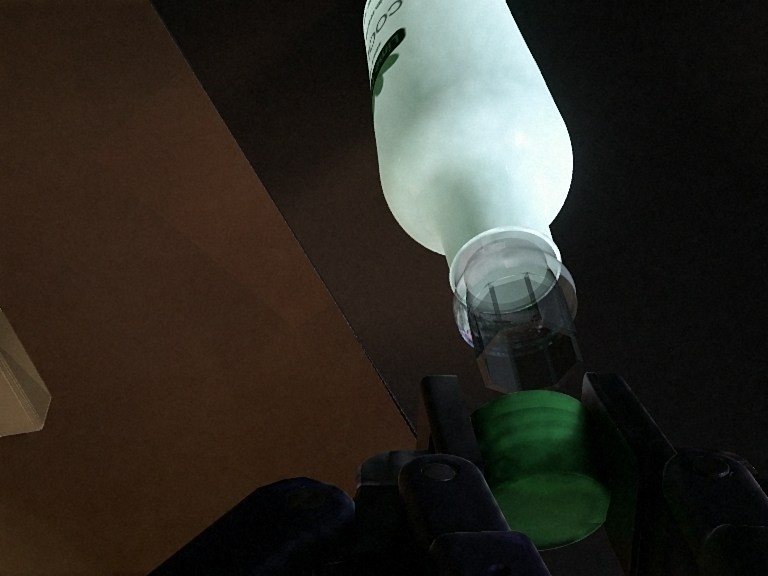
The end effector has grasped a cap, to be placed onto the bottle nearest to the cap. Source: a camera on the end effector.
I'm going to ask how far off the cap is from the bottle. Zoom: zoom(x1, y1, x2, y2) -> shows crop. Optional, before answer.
zoom(400, 260, 690, 550)
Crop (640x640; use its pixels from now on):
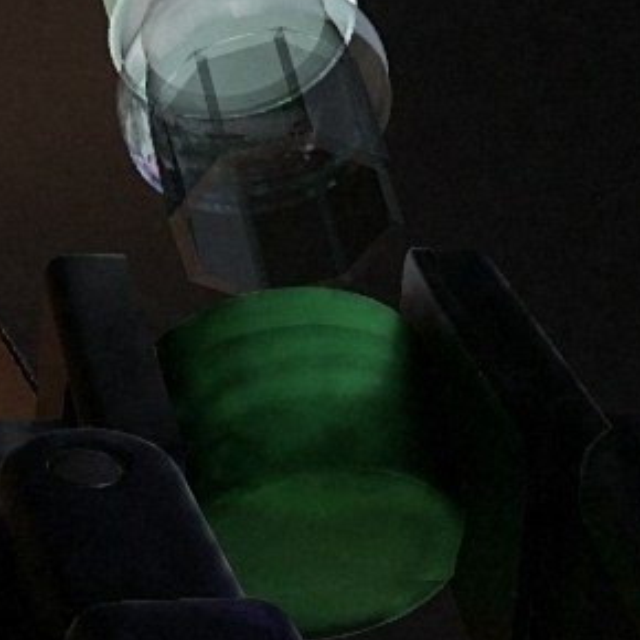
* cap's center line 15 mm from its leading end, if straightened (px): (313,527)
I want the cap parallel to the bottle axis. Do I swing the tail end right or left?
right
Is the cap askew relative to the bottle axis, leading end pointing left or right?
right
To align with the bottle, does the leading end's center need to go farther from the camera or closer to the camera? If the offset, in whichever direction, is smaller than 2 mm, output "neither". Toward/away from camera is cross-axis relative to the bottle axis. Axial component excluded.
closer
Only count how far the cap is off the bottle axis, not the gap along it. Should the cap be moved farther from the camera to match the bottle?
No
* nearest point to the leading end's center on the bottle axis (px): (323,348)
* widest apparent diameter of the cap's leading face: 306 px
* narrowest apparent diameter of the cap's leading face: 185 px
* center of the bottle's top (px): (288,220)
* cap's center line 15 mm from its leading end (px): (306,535)
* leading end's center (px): (276,379)
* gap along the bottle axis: 14.9 mm
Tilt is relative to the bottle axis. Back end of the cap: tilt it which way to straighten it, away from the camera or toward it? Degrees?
Toward the camera, 3°
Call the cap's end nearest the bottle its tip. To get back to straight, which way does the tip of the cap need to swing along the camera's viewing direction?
Away from the camera
